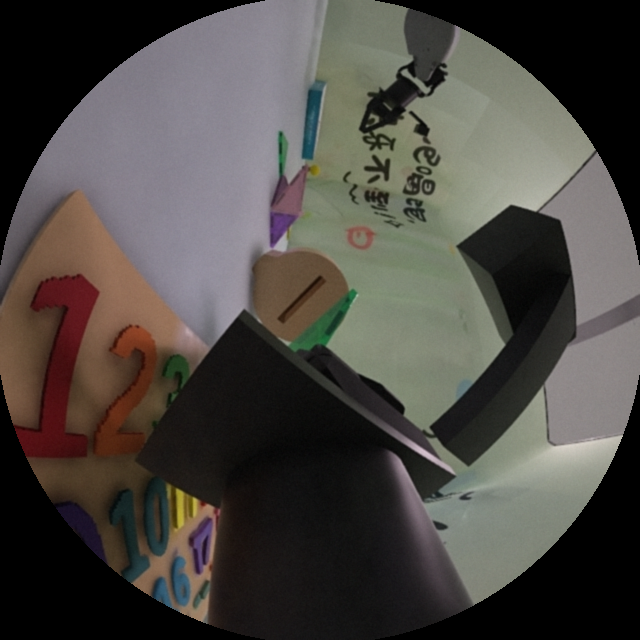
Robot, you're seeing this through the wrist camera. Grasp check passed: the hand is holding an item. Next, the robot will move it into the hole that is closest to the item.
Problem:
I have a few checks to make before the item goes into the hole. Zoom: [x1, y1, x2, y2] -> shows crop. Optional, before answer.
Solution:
[250, 240, 410, 400]
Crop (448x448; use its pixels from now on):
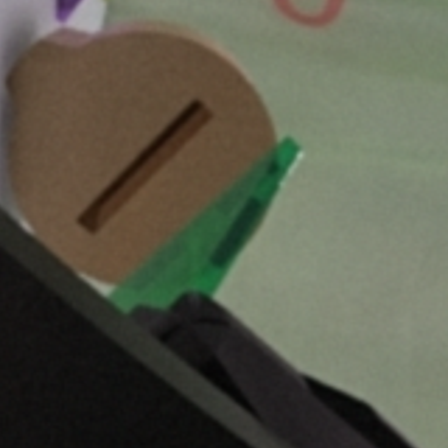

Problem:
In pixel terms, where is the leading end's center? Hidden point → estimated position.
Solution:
x=198, y=225

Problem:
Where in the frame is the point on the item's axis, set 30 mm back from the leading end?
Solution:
x=197, y=281

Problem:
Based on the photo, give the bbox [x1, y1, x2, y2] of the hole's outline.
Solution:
[75, 97, 214, 235]

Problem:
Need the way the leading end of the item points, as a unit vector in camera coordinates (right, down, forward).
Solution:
[0.01, -0.43, 0.90]

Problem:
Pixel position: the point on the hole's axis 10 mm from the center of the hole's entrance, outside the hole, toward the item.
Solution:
x=140, y=176

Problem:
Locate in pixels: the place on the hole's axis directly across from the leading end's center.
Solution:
x=126, y=274

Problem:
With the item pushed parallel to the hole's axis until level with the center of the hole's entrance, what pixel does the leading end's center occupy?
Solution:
x=190, y=134

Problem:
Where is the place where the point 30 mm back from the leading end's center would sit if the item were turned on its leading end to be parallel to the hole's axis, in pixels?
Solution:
x=202, y=277

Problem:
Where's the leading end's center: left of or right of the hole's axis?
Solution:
Right

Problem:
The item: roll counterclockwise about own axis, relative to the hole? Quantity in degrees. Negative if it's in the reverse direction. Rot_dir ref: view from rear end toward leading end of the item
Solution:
-1

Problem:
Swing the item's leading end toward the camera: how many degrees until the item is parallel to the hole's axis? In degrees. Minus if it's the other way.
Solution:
-2

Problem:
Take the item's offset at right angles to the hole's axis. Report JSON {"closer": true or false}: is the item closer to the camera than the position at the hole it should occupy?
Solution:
{"closer": true}

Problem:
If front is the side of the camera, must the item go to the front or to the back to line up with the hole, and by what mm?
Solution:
To the back, 16.3 mm.
